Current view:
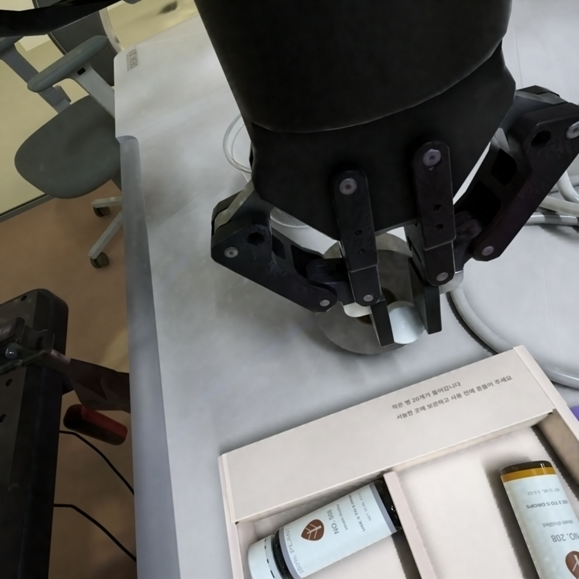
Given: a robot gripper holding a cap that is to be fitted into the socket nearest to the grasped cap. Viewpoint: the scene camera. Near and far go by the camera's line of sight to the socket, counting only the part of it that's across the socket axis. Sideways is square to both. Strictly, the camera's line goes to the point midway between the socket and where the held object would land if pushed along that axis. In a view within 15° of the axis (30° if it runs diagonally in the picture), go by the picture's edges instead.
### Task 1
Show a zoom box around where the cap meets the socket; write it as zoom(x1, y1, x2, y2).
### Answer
zoom(340, 230, 480, 370)
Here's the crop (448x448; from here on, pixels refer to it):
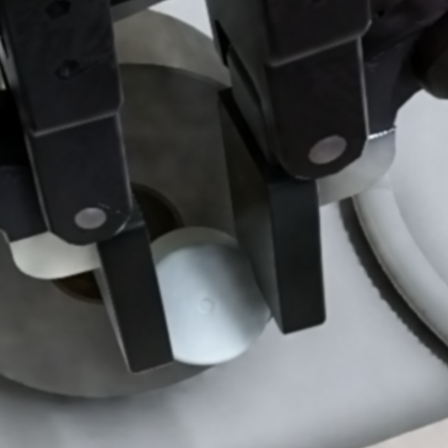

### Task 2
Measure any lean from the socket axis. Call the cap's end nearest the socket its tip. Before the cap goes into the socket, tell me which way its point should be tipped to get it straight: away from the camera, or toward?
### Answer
Toward

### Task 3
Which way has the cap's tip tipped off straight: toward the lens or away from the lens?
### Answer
Away from the lens, by 14°.

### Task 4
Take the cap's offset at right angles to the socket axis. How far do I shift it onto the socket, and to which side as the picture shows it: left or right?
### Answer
10.8 mm to the left

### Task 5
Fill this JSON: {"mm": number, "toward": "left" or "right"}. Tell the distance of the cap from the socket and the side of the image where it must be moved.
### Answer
{"mm": 10.8, "toward": "left"}
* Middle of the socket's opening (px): [112, 244]
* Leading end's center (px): [193, 286]
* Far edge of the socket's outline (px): [131, 296]
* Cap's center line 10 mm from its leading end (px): [206, 306]
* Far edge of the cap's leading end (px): [214, 341]
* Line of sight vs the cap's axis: 22°
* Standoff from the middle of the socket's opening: 14.5 mm
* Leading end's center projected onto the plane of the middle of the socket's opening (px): [175, 243]
